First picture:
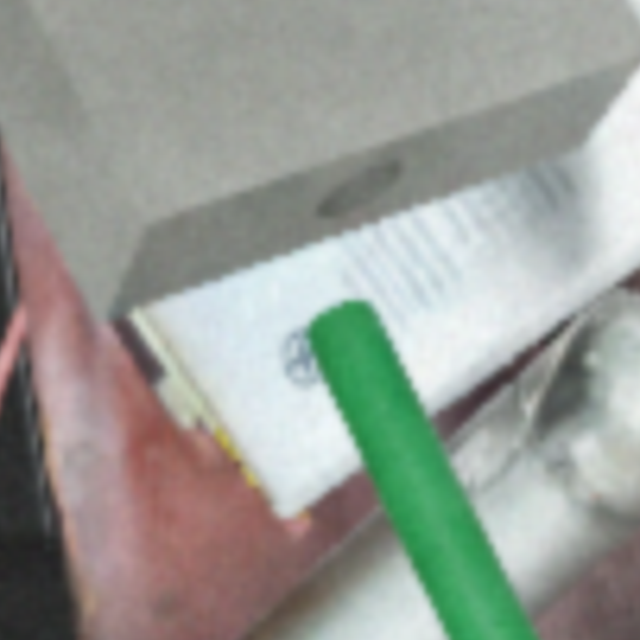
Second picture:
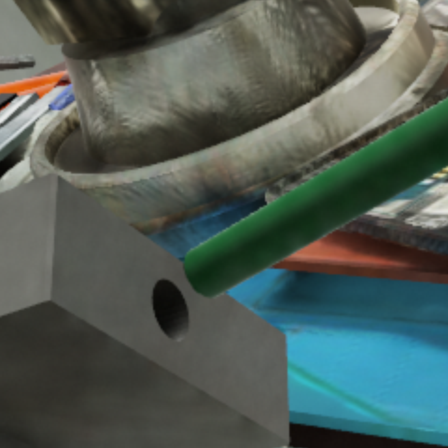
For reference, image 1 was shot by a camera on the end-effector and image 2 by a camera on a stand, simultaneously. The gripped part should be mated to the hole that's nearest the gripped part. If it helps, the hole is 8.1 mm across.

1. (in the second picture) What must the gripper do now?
Tilt the gripped part's back end 10° toward the bottom of the picture and 3° to the far side, pivoting on its leading end. Move the gripped part 2.9 mm toward the bottom of the picture and 6.9 mm to the far side. Then guide it straight in.
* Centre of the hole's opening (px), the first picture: [360, 190]
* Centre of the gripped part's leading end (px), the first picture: [337, 318]
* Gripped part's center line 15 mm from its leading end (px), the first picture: [412, 472]
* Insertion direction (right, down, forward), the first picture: [-0.52, -0.80, 0.31]
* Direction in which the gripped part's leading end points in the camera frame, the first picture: [-0.45, -0.76, 0.47]
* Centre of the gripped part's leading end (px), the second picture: [199, 276]
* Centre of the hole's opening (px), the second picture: [171, 309]
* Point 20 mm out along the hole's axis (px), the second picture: [306, 266]
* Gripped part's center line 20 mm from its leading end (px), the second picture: [329, 200]
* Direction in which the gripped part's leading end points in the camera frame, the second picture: [-0.76, 0.41, 0.50]
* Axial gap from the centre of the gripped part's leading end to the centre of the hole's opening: 9.4 mm
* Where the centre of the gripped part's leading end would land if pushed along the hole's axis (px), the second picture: [136, 296]
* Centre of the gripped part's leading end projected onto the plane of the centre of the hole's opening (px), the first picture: [283, 223]
